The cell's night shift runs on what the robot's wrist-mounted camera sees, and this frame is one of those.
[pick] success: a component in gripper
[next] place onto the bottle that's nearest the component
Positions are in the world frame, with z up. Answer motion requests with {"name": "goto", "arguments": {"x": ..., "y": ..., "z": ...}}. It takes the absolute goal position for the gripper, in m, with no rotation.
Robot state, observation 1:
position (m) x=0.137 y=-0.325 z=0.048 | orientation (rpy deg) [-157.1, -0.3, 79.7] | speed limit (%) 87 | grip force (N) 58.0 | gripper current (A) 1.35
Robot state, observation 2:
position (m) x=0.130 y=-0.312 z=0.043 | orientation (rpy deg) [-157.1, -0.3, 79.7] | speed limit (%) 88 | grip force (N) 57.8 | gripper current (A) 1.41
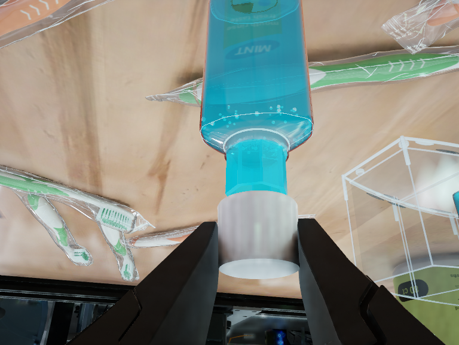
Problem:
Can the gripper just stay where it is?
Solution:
{"name": "goto", "arguments": {"x": 0.130, "y": -0.312, "z": 0.043}}
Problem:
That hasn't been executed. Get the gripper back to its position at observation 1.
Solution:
{"name": "goto", "arguments": {"x": 0.137, "y": -0.325, "z": 0.048}}
